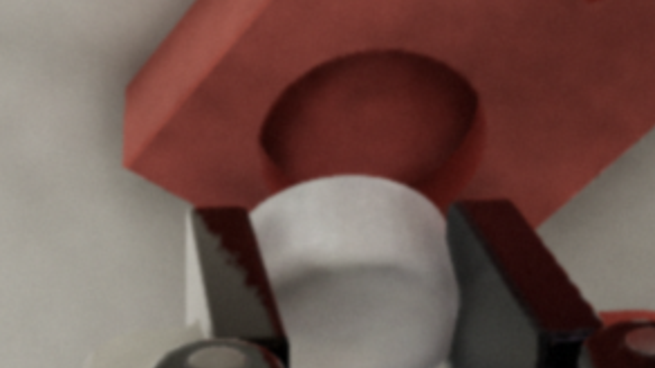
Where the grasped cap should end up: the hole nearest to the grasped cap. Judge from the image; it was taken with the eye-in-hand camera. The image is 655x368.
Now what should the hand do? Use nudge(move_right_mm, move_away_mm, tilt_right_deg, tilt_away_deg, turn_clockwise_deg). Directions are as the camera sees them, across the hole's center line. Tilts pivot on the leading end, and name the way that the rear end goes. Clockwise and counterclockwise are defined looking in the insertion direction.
nudge(6.2, -4.4, -1, -4, 0)

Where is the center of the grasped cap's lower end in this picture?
[337, 258]

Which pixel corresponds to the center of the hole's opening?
[371, 145]

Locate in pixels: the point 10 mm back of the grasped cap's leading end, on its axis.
[346, 319]

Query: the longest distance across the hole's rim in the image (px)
232 px

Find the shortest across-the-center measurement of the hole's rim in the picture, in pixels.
179 px

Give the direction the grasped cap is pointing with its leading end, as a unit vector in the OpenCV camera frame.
[-0.01, -0.74, 0.67]

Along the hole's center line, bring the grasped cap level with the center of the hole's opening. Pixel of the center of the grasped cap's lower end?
[327, 180]
